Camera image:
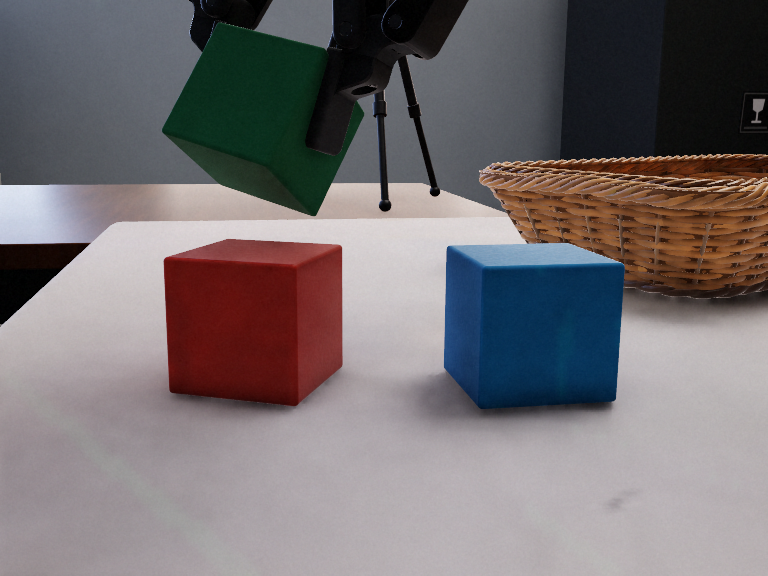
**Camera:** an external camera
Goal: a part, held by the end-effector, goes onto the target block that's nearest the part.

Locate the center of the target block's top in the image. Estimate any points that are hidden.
[257, 250]
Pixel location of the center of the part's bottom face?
[240, 176]
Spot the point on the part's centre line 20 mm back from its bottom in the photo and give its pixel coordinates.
[262, 132]
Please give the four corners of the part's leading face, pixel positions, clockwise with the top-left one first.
[158, 130], [266, 165], [316, 218], [218, 185]
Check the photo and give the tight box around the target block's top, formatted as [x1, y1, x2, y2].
[161, 237, 343, 265]
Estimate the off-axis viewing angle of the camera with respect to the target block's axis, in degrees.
81
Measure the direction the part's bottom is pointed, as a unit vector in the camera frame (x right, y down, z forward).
[-0.41, 0.90, -0.18]
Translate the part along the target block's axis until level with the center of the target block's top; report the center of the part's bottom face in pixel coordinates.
[242, 239]
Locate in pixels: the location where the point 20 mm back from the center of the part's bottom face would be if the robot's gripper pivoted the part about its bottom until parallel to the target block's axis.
[239, 124]
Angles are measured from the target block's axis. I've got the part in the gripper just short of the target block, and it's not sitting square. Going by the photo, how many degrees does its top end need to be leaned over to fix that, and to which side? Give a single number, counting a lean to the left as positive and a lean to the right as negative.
27°
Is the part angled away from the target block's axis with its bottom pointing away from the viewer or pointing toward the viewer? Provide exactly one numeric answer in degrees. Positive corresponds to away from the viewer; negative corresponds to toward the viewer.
-19
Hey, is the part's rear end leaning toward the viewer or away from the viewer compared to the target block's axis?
away
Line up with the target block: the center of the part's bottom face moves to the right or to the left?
right
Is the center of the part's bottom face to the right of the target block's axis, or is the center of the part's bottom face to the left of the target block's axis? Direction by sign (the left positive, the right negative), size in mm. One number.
5.6
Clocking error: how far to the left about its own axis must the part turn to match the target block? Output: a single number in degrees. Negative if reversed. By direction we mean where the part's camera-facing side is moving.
-7
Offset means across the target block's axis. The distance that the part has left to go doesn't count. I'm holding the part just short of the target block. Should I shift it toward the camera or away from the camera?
I should shift it toward the camera.
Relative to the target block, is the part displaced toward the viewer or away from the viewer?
Away from the viewer
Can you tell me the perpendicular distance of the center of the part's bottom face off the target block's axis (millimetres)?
29.7
